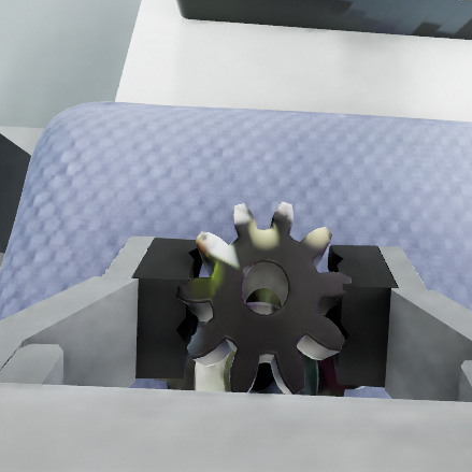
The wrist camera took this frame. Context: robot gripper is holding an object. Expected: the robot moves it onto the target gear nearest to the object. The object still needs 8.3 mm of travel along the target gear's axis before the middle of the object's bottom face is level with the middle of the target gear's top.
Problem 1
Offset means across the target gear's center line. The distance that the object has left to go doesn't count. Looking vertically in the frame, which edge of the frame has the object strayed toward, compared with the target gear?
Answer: The top edge
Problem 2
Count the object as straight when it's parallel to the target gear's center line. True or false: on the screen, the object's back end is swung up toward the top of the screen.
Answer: True
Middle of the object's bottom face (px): (263, 309)
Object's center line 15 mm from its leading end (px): (264, 296)
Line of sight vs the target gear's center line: 5°
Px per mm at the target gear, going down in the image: 5.7
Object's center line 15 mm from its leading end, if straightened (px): (263, 307)
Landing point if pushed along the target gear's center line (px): (262, 309)
